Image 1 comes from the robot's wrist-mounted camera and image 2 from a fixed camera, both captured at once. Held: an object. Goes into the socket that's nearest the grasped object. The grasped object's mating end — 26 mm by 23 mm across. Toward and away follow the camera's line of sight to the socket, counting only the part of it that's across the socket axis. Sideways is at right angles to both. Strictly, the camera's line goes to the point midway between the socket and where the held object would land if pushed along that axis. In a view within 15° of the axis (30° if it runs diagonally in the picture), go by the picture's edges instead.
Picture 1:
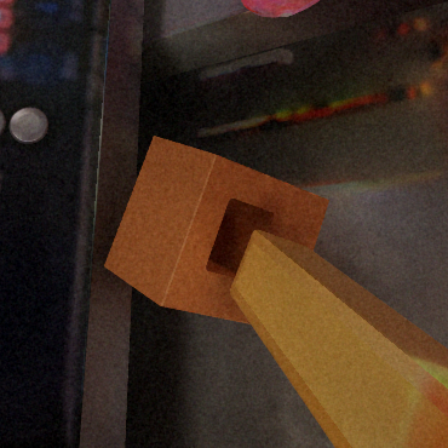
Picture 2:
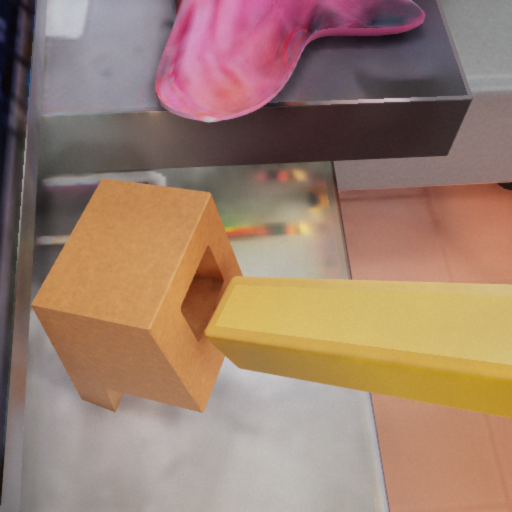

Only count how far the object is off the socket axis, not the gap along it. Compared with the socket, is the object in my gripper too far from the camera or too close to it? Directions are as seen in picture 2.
It's too far from the camera.

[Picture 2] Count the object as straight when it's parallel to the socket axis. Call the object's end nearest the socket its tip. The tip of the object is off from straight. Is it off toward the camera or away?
away

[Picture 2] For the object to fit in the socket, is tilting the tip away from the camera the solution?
No

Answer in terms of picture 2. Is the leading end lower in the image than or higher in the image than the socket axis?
Lower

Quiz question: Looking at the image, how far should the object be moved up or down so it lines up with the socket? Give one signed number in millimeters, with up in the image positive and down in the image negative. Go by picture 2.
+8 mm

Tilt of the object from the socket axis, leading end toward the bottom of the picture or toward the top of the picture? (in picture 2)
Down

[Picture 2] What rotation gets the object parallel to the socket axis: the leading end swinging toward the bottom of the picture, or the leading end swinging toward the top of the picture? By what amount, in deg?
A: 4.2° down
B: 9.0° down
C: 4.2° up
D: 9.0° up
C
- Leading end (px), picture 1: (268, 269)
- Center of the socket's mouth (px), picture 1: (241, 240)
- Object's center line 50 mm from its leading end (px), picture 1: (324, 326)
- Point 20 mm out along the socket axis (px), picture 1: (276, 256)
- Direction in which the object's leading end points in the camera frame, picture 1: [-0.27, -0.01, 0.96]
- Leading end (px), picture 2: (233, 322)
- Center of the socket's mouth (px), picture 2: (203, 294)
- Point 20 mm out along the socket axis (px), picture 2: (256, 303)
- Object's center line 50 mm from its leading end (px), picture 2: (355, 335)
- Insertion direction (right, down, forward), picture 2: [-0.93, -0.15, 0.34]
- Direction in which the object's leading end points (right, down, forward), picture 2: [-0.76, -0.01, 0.65]
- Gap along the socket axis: 12 mm
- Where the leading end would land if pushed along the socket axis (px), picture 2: (201, 316)
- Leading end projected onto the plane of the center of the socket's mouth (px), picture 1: (246, 259)

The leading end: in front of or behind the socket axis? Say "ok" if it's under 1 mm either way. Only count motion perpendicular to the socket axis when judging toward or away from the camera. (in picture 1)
Behind

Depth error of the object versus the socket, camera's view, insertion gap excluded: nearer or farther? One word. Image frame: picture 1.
farther
